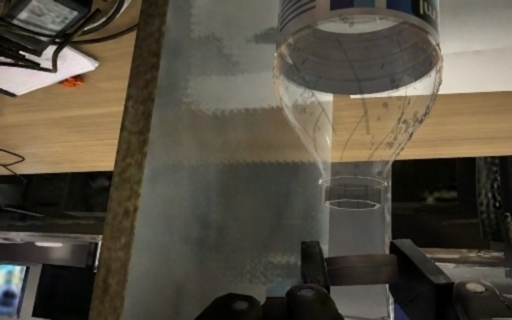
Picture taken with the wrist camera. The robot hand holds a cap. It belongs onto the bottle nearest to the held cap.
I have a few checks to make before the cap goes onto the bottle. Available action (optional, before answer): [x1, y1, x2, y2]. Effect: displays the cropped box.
[300, 170, 420, 290]
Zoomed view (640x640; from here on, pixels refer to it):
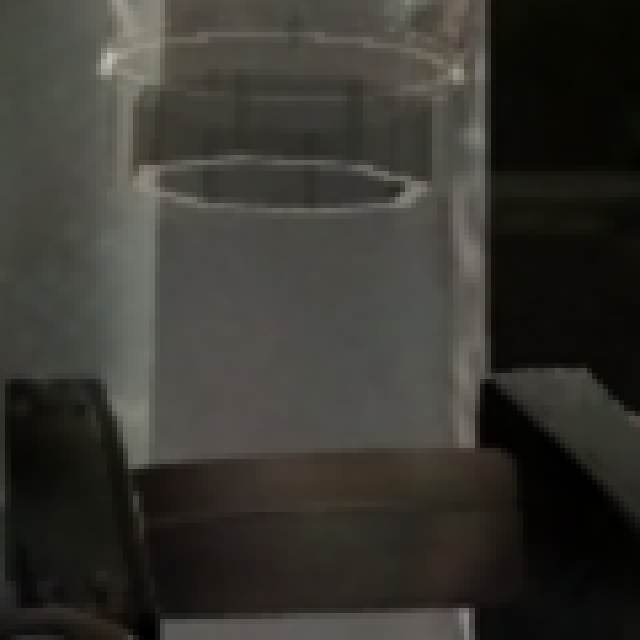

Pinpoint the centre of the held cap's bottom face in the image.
[309, 463]

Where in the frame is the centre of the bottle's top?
[277, 187]

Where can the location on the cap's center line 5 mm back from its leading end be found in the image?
[317, 540]

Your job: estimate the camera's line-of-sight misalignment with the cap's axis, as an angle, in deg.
87 degrees

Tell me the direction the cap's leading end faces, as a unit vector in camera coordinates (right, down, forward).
[-0.04, -0.96, 0.27]

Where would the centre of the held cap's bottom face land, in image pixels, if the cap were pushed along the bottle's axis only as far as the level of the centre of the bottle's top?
[312, 183]

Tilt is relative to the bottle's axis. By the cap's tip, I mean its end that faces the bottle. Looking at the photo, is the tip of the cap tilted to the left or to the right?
To the left.

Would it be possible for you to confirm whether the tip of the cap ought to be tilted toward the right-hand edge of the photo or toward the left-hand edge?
It ought to be tilted toward the right-hand edge.

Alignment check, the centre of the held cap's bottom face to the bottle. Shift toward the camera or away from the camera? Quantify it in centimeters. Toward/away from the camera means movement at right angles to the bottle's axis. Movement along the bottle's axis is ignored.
Away, 0.17 cm

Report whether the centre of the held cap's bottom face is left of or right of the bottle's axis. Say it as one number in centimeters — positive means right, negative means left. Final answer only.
0.24
